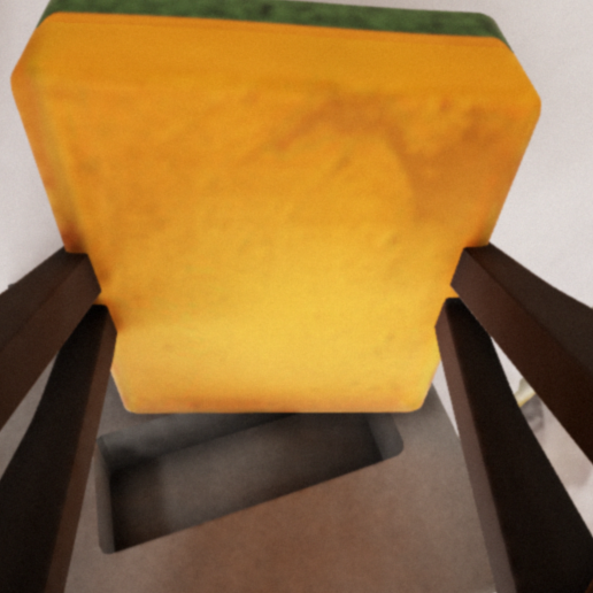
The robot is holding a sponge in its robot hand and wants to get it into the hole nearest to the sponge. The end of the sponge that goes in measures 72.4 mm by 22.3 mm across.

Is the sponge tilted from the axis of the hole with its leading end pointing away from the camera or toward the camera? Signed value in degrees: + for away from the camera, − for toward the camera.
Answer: +1

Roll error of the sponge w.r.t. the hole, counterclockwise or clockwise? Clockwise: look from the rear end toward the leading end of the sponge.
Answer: clockwise

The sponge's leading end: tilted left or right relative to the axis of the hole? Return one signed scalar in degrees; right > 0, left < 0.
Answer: 0

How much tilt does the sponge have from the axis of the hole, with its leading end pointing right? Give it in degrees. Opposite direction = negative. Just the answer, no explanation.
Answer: 0

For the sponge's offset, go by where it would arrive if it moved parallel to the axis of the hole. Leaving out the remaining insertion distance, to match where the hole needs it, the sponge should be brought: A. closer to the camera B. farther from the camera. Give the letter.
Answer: A

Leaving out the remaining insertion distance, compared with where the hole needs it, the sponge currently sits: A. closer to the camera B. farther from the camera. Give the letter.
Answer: B

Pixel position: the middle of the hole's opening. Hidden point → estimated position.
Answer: (249, 445)

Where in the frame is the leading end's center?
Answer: (273, 370)

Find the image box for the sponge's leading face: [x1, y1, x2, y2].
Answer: [128, 330, 417, 416]

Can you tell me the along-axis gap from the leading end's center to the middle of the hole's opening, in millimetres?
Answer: 12.4 mm

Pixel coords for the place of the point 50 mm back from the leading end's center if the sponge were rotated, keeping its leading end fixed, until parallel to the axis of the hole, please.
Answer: (278, 254)

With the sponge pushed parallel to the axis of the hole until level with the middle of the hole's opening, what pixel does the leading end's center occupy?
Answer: (273, 391)

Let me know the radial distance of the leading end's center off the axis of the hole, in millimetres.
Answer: 14.3 mm
